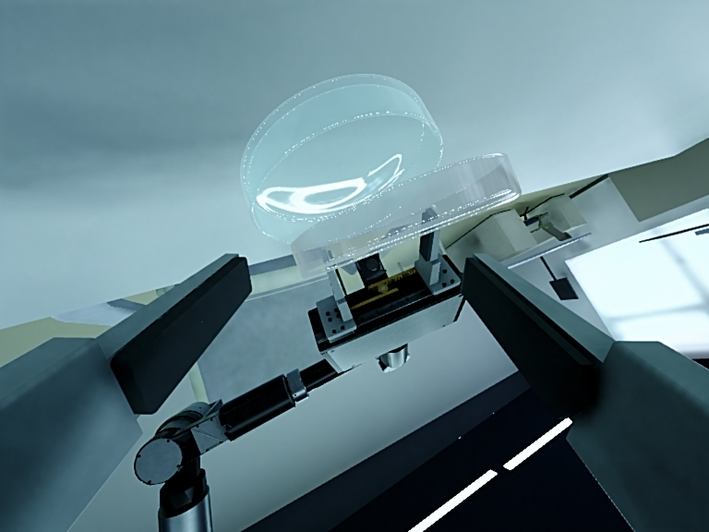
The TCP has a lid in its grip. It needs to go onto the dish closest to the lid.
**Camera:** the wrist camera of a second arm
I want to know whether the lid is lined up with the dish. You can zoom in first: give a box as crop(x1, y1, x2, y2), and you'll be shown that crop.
crop(180, 0, 600, 420)
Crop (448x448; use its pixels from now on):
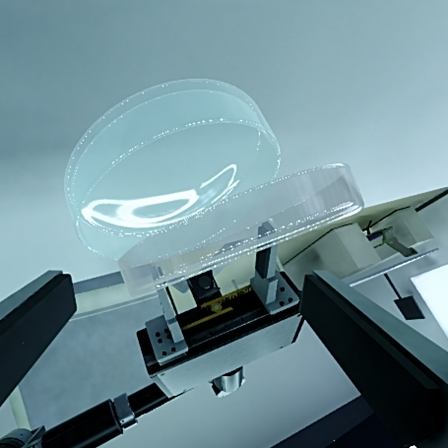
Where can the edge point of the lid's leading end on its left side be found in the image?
[125, 265]
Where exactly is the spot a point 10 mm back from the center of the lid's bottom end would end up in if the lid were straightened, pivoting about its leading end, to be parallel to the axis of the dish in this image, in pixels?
[233, 243]
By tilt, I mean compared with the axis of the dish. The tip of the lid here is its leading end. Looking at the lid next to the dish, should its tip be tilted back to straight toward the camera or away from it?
Its tip should be tilted back away from the camera.
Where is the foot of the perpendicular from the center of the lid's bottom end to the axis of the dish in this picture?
[193, 236]
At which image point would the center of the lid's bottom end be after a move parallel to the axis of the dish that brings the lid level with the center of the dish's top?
[213, 200]
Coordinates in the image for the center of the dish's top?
[182, 211]
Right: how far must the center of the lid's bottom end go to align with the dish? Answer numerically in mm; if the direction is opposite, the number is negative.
-15
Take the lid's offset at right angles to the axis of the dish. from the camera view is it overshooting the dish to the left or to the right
to the right
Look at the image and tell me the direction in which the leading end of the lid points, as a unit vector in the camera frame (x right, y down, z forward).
[-0.36, -0.93, -0.01]
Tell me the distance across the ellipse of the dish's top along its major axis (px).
221
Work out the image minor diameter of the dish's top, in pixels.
116
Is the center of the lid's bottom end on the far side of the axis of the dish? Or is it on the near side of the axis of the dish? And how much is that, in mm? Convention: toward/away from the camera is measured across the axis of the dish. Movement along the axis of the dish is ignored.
4 mm to the far side
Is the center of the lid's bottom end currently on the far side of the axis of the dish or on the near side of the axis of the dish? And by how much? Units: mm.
4 mm to the far side
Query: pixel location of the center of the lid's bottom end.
[225, 225]
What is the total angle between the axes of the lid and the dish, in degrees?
15.4
